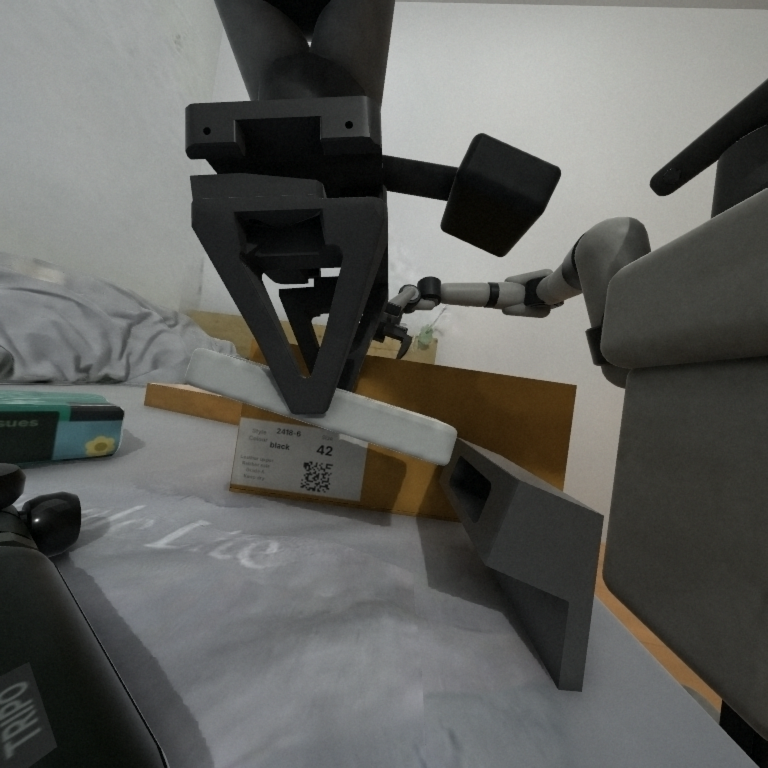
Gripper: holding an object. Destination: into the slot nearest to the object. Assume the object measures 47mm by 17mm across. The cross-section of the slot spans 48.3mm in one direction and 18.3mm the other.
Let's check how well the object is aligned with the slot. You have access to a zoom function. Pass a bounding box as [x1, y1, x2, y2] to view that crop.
[200, 280, 650, 730]
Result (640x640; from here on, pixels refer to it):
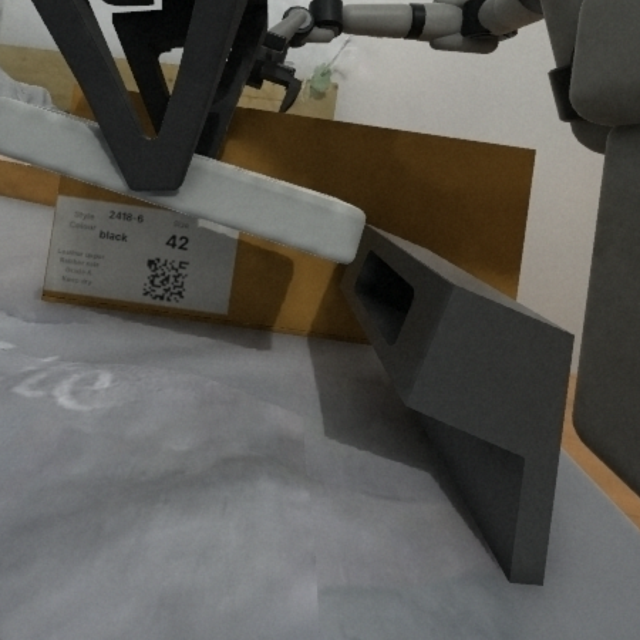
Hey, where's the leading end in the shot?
(346, 228)
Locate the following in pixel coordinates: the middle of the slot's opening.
(378, 289)
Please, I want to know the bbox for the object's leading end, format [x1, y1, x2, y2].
[329, 200, 371, 267]
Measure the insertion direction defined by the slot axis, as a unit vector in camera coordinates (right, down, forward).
[0.92, 0.39, -0.02]
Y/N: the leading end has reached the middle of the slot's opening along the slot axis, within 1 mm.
No
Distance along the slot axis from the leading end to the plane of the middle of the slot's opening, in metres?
0.0184 m
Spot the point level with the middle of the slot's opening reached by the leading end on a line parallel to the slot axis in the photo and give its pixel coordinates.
(395, 248)
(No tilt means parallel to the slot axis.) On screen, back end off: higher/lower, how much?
Lower, 5°
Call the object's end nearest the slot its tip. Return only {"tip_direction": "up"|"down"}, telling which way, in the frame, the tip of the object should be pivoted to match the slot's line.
{"tip_direction": "down"}
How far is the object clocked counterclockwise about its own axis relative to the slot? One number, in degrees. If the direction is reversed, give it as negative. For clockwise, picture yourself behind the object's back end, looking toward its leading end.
+1
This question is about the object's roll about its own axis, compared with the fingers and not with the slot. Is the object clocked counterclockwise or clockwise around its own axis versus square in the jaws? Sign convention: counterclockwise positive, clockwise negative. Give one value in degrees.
+2
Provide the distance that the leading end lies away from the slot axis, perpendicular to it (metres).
0.0155
